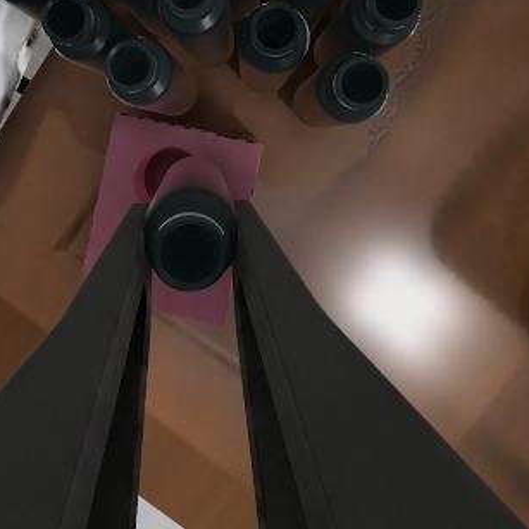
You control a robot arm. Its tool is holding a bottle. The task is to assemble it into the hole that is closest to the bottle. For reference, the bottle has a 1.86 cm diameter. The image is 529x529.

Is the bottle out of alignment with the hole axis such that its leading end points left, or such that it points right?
Left
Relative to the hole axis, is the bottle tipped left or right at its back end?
Right
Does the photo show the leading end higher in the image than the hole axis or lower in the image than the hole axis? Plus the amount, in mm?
Lower, 0.7 mm
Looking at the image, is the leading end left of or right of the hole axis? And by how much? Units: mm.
Right, 8.3 mm
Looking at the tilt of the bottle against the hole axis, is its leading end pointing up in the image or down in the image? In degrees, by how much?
Up, 3°
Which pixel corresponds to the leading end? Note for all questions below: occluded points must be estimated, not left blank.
[194, 186]
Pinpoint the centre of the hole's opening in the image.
[169, 183]
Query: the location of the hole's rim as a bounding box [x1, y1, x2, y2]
[133, 146, 205, 219]
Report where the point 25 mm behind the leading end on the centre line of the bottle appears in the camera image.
[192, 203]
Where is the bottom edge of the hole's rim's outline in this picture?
[169, 219]
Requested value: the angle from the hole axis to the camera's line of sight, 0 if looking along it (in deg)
12°
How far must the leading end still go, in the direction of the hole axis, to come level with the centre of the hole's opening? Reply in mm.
Hard to tell when looking along the axis: roughly 0 to 7 mm. A look from the side would settle it.
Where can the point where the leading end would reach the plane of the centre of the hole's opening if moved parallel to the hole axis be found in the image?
[195, 185]
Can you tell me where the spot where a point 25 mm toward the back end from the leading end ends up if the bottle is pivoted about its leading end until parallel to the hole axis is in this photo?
[181, 198]
